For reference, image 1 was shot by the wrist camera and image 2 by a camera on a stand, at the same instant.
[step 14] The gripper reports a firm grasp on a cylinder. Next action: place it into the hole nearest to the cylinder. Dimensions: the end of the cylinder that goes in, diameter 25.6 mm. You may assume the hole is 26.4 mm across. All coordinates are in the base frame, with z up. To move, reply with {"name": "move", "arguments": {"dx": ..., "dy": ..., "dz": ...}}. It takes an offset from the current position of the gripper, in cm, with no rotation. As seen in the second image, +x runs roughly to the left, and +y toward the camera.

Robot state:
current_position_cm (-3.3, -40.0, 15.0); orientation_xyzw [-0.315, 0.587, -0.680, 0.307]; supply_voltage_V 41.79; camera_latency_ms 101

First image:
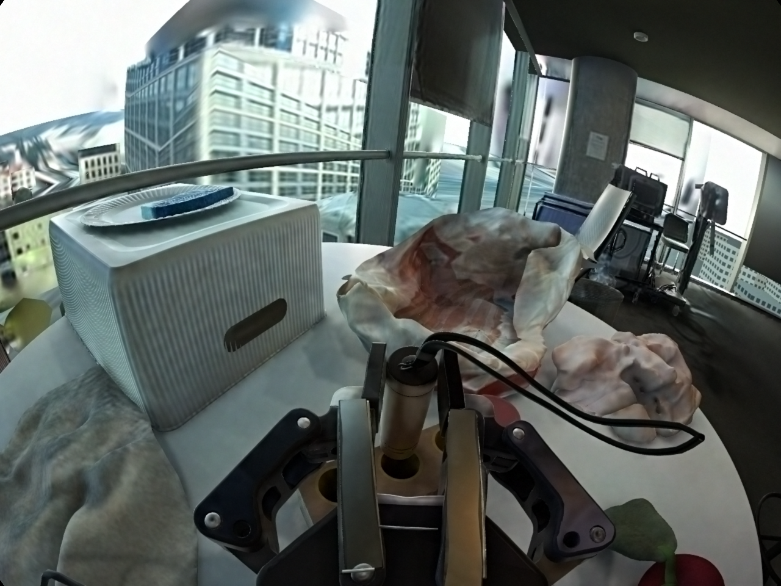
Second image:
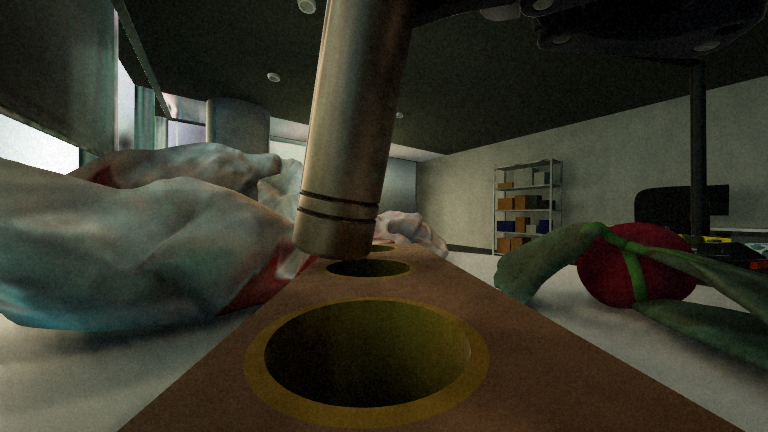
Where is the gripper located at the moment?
(-3.3, -40.0, 15.0)

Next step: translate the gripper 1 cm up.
{"name": "move", "arguments": {"dx": 0.0, "dy": 0.0, "dz": 1.0}}
